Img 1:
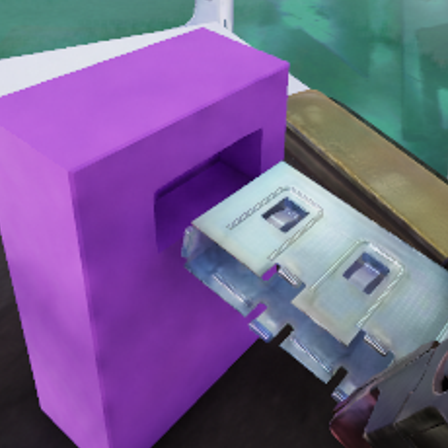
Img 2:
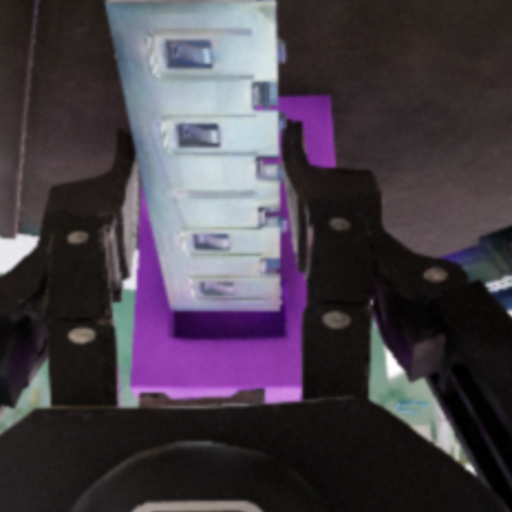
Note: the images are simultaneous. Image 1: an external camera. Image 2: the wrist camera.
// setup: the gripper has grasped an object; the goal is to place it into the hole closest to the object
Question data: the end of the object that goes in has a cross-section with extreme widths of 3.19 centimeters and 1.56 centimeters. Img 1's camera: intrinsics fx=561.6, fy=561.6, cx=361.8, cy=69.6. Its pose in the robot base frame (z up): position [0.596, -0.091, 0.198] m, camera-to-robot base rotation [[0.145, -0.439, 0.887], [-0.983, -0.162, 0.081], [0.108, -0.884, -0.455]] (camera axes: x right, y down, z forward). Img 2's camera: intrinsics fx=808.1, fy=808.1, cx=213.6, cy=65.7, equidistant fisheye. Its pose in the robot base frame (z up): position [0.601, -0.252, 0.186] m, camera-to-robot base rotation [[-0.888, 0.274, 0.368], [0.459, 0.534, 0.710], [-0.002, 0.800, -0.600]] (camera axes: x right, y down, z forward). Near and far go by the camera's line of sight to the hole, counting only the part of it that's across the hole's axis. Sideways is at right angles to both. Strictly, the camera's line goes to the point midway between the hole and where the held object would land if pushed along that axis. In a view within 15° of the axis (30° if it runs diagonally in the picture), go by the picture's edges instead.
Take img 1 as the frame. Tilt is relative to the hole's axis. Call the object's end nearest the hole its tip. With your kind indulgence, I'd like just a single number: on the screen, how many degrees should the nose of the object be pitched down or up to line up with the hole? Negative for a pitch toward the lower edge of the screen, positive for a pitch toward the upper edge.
-6.6°
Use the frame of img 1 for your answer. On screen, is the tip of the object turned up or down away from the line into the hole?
up
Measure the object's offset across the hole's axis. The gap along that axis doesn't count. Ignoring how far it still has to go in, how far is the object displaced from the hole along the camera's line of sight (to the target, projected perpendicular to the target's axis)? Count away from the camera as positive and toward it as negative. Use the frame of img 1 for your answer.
+3 mm
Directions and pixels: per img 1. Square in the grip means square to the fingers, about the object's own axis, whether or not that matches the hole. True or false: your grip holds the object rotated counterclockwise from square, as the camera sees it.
False
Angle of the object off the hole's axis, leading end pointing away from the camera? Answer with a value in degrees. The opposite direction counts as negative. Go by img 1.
-8.2
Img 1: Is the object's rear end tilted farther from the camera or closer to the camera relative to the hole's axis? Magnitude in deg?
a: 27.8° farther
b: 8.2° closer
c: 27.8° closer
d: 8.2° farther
d
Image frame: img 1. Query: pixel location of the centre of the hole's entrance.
(213, 185)
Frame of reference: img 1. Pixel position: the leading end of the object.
(231, 207)
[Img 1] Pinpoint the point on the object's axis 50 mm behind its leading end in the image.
(399, 339)
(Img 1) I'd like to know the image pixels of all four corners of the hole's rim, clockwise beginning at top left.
(152, 190), (262, 125), (260, 182), (157, 255)
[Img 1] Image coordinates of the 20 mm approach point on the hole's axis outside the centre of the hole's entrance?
(275, 222)
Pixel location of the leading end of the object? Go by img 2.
(226, 291)
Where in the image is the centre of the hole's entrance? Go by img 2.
(228, 309)
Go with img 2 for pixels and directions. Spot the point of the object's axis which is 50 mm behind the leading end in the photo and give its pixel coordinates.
(218, 184)
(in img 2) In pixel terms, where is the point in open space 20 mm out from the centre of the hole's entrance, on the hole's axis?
(225, 285)
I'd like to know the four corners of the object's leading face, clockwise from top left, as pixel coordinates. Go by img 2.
(174, 269), (281, 270), (281, 313), (170, 312)
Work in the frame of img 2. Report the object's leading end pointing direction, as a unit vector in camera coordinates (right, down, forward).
[0.05, 0.74, 0.68]
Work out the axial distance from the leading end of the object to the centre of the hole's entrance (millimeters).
6 mm
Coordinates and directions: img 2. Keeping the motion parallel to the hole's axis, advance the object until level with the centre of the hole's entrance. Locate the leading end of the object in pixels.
(227, 298)
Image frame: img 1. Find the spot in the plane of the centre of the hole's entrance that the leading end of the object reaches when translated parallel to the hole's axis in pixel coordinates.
(214, 196)
